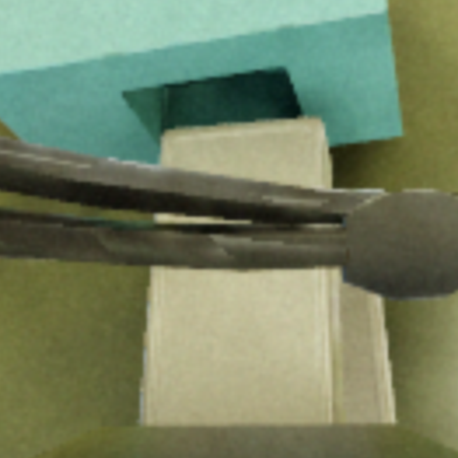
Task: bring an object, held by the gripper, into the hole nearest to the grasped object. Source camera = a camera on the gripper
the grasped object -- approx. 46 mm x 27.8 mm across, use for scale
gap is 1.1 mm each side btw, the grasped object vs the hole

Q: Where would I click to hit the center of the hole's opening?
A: (217, 110)

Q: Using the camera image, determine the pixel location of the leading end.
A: (250, 143)

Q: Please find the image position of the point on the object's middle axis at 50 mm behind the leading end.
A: (248, 311)

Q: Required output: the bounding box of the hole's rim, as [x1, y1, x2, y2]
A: [118, 65, 307, 147]

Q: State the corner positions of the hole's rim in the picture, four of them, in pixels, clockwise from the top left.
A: (118, 91), (286, 65), (307, 127), (159, 147)

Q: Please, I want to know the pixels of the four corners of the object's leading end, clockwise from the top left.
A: (161, 128), (321, 114), (330, 157), (189, 168)

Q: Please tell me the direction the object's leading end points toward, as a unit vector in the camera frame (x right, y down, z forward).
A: [-0.03, -0.89, 0.45]

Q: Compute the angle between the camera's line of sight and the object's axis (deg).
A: 63°

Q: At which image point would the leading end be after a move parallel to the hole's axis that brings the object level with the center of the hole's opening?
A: (250, 124)

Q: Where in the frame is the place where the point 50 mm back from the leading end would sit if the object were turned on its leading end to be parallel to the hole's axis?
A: (248, 306)

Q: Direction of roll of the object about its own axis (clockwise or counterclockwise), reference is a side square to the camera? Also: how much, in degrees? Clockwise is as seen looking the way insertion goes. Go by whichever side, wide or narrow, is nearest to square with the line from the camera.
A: Counterclockwise, 11°

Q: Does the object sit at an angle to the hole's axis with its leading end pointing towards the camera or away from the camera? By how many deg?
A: Towards, 6°

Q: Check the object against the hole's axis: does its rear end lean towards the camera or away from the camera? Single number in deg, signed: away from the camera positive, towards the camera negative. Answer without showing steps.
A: 6

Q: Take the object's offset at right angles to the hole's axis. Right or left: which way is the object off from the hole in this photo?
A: It's off to the right.

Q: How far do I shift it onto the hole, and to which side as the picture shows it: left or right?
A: 10.0 mm to the left

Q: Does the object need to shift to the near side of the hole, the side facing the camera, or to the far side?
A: near

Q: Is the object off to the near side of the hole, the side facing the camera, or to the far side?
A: far

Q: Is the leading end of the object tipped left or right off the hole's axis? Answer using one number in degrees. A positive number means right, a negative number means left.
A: 0

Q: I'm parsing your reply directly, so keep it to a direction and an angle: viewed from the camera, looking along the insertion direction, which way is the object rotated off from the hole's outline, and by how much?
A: clockwise 4°

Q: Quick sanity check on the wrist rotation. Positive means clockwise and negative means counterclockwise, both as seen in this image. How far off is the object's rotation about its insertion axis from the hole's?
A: 4°
